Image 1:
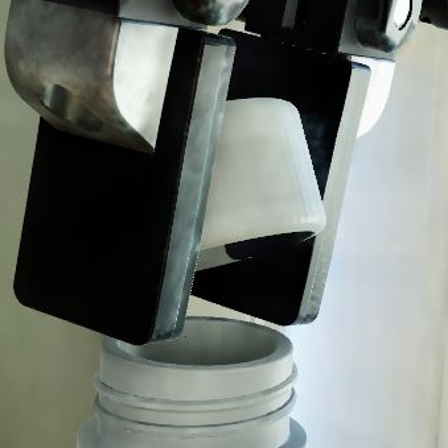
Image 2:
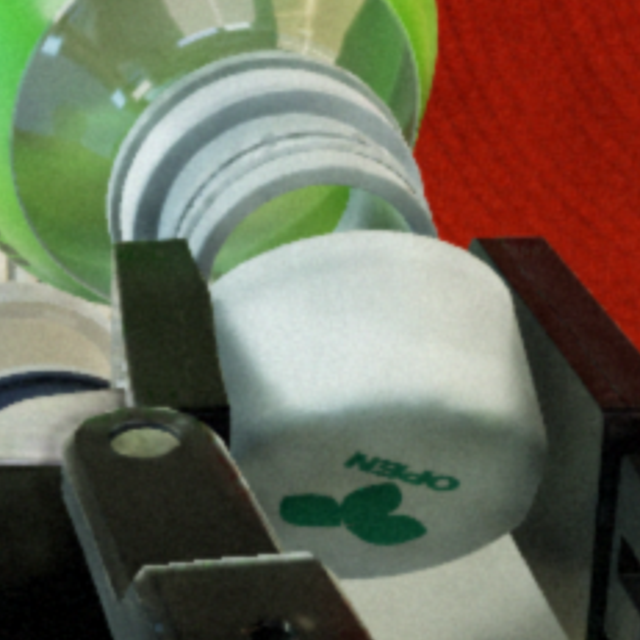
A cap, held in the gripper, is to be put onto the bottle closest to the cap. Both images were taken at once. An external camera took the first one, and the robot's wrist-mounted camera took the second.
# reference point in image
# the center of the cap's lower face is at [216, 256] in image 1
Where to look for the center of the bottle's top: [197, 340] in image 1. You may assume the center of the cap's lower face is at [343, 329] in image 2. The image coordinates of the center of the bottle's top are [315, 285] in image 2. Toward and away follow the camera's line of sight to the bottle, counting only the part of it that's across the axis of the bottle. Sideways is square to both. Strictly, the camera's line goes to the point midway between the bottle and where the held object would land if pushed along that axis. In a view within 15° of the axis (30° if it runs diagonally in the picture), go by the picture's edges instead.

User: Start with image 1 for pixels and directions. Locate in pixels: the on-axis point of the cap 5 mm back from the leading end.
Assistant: [207, 219]
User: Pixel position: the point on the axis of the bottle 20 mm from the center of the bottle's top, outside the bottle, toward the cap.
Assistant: [202, 191]
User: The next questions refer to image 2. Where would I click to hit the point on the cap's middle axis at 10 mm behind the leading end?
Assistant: [361, 424]
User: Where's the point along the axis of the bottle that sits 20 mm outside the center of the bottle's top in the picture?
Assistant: [383, 397]
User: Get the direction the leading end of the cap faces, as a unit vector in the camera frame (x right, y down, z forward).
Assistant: [-0.02, -0.72, 0.69]
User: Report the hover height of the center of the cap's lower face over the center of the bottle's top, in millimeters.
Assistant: 11.5 mm
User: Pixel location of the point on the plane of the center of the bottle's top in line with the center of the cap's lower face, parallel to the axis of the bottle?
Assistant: [307, 268]
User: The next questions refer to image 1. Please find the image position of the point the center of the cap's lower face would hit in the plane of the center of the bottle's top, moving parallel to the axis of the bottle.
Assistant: [213, 341]
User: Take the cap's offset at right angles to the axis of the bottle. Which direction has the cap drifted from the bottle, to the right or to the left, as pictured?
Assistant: It has drifted to the right.
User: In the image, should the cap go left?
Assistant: Yes
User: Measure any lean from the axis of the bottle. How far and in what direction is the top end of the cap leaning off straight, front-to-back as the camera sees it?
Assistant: 19° away from the camera
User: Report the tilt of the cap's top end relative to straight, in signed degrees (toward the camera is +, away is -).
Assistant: -19°
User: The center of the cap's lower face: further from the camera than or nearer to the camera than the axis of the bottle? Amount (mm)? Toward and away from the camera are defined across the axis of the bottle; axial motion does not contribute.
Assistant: Nearer, 0.3 mm
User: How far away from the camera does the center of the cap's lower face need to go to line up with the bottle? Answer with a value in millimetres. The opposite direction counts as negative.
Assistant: 0.3
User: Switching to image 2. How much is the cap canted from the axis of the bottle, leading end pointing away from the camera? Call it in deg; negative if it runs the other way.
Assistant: -18
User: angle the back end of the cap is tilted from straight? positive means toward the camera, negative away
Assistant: -18°
